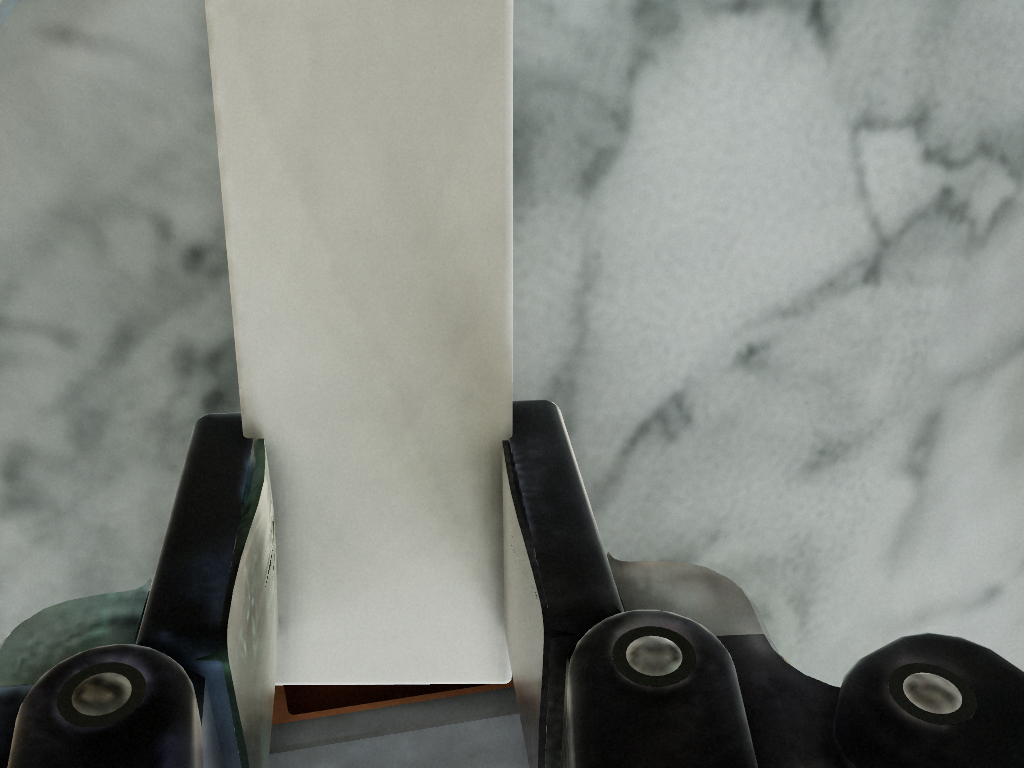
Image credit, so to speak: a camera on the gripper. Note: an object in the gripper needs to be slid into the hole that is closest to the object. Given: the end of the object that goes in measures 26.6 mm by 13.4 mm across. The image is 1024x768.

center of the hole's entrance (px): (393, 665)
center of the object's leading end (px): (393, 652)
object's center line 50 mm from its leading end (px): (375, 213)
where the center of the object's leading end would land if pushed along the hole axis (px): (395, 727)
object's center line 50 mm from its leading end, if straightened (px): (381, 211)
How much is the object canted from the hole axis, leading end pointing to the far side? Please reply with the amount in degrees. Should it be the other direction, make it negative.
1
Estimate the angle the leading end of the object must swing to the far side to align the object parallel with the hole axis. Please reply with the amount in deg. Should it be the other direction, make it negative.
-1
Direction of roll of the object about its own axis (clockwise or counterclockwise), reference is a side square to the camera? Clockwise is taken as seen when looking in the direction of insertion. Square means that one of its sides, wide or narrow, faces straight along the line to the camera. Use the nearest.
clockwise
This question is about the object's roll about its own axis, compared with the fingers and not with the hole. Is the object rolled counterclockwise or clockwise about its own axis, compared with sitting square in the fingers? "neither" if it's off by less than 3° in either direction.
clockwise
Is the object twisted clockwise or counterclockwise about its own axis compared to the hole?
clockwise
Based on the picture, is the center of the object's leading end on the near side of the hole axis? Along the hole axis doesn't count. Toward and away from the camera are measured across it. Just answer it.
yes
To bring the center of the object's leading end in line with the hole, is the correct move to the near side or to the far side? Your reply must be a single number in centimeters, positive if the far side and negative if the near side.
1.26
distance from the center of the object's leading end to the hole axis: 1.26 cm
